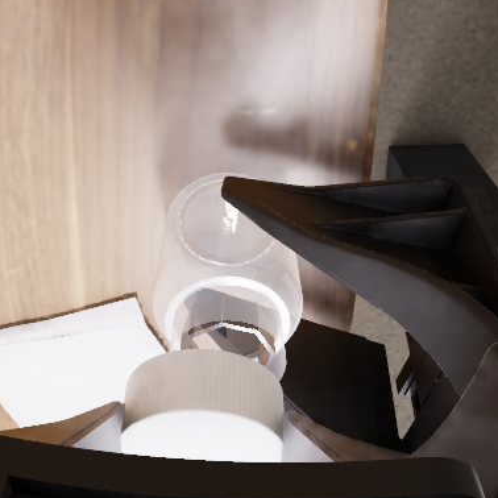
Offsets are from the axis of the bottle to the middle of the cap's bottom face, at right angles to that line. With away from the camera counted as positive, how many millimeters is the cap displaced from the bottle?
-9.1 mm
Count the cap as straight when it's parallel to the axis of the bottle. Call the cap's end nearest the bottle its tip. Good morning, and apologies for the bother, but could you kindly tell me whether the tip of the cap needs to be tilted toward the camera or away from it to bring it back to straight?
Away
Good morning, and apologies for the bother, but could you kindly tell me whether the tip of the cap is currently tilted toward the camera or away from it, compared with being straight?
Toward
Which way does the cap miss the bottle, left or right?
left
